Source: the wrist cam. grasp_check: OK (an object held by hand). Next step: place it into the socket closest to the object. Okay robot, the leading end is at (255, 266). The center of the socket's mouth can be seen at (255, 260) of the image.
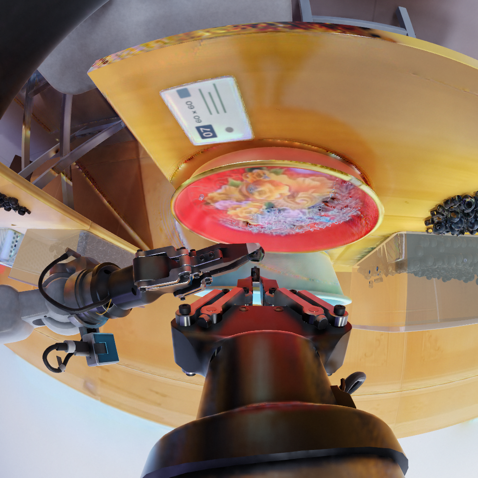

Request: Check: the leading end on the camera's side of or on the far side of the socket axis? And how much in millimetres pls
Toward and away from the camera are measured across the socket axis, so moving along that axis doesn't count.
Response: Can't tell exactly from this view: probably between 14 mm to the camera's side and 5 mm to the far side. A closer look or another angle would help.
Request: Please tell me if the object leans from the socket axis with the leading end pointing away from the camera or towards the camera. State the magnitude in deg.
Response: Can't tell exactly from this view: probably between 7° towards and 22° away. I'd look again from closer, or from another side.
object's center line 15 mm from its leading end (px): (255, 282)
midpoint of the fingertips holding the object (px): (255, 277)
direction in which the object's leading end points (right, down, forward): [0.02, -0.95, 0.31]
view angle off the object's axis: 78°
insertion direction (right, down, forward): [0.09, -0.95, 0.30]
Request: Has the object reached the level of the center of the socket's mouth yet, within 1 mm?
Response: no
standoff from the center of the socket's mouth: 6 mm
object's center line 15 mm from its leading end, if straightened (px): (254, 282)
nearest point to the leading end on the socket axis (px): (254, 267)
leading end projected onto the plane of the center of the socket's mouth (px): (255, 259)
